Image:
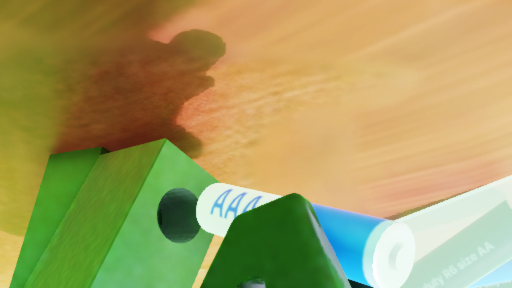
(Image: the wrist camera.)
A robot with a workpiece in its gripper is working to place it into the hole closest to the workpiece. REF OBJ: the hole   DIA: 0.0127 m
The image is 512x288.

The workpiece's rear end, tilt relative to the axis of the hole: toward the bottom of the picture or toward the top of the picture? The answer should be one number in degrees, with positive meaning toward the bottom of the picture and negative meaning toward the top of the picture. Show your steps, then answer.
Leading end at [215, 207]
30 mm back along its center line: [324, 237]
If it were straight, that would be at [330, 195]
The difference has a component of 41.1 px toward the bottom of the picture
At about 6.1 px/mm, that's 41.1 / 6.1 = 6.7 mm
Its rear end leans asin(6.7 / 30) = 13° that way, so its leading end points toward the top of the picture
=> 13
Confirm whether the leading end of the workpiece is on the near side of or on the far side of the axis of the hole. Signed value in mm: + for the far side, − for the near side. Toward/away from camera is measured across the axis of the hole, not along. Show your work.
Leading end at [215, 207], hole at [180, 215]
Gap along the axis ≈ 17.8 mm
Pushed straight in, it lands at [164, 212]
Its miss has a component of 15.2 px to the near side
Scale that way ≈ 3.62 px/mm
Offset = 15.2 / 3.62 = 4.2 mm
=> -4.2
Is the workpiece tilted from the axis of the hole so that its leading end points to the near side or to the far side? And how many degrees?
Far side, 3 deg
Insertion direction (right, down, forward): [-0.69, 0.14, 0.71]
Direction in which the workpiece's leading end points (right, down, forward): [-0.65, -0.08, 0.76]
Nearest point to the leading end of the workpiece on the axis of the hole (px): [231, 210]
